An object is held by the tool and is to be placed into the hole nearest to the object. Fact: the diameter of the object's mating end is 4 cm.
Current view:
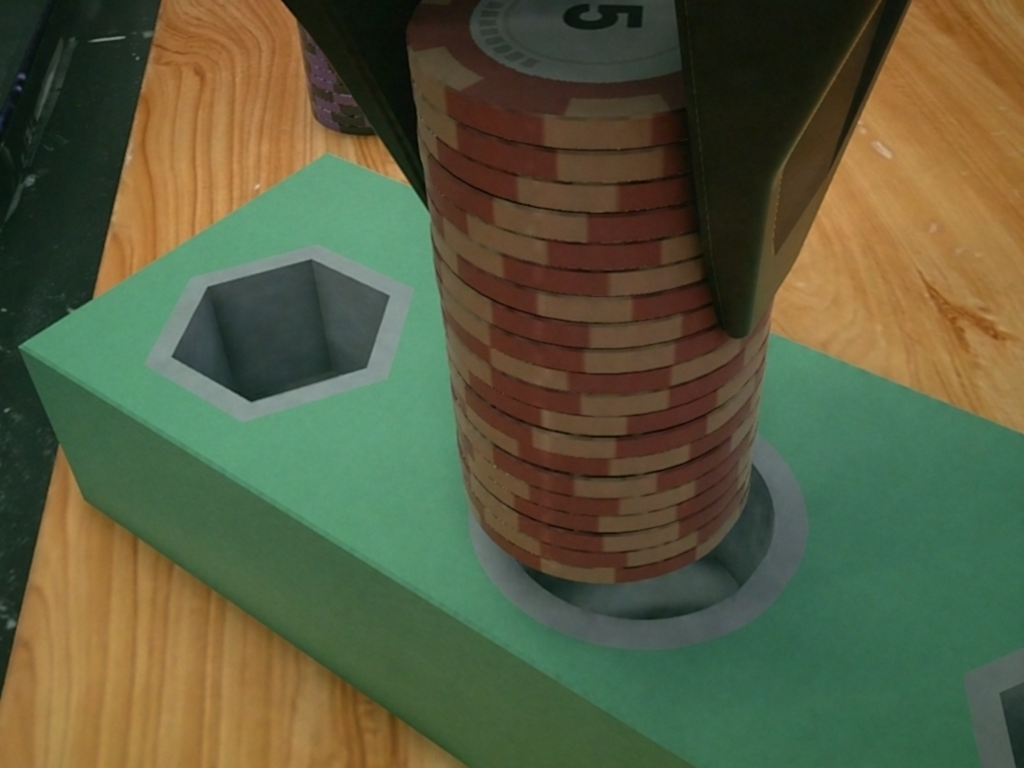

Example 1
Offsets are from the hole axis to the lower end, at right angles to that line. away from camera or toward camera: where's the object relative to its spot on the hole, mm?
toward camera, 4.0 mm
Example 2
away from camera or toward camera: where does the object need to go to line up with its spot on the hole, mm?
away from camera, 4.0 mm
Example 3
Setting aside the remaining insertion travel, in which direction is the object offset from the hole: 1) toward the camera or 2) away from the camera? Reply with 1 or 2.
1
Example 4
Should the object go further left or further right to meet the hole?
right
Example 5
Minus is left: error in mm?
-4.7 mm
